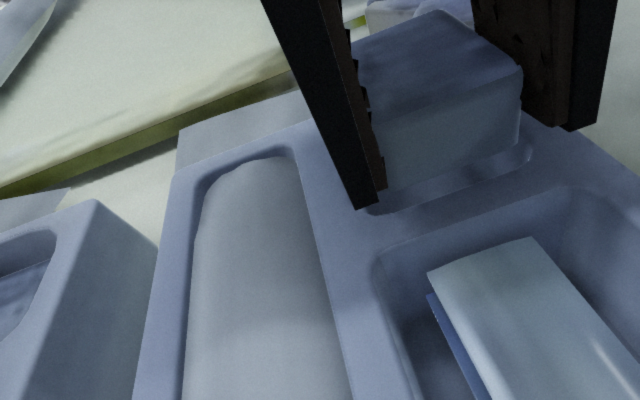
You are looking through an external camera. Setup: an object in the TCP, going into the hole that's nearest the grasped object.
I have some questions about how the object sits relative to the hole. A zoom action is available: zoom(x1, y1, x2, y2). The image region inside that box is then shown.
zoom(290, 0, 640, 350)
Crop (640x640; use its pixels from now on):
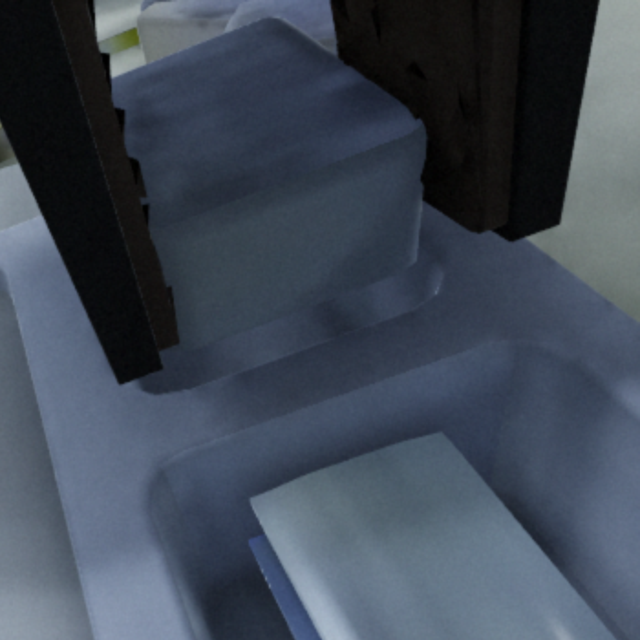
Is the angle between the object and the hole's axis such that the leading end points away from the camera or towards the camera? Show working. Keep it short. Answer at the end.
Leading end at (235, 239)
10 mm back along its center line: (226, 166)
If it were straight, that would be at (223, 165)
The difference has a component of 1.9 px towards the camera
At about 4.81 px/mm, that's 1.9 / 4.81 = 0.4 mm
Its back end leans asin(0.4 / 10) = 2° that way, so its leading end points away from the camera
=> Away
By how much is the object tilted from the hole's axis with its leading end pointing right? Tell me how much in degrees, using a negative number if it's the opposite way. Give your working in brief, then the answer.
Leading end at (235, 239)
10 mm back along its center line: (226, 166)
If it were straight, that would be at (223, 165)
The difference has a component of 2.0 px right
At about 9.6 px/mm, that's 2.0 / 9.6 = 0.2 mm
Its back end leans asin(0.2 / 10) = 1° that way, so its leading end points left
=> -1
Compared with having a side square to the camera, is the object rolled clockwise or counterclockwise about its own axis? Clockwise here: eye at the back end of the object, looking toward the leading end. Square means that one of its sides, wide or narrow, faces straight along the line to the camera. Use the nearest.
Counterclockwise
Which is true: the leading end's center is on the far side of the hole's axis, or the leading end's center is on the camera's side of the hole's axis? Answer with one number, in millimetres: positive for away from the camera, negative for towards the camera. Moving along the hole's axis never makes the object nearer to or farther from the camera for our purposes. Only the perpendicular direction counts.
-1.5
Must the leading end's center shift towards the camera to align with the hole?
No
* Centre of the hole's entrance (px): (234, 255)
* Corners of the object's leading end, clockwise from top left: (94, 212), (286, 138), (425, 274), (170, 369)
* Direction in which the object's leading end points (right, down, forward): [0.29, 0.66, 0.70]
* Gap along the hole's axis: 3.5 mm
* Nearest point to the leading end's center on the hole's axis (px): (230, 232)
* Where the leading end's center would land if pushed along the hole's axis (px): (239, 262)
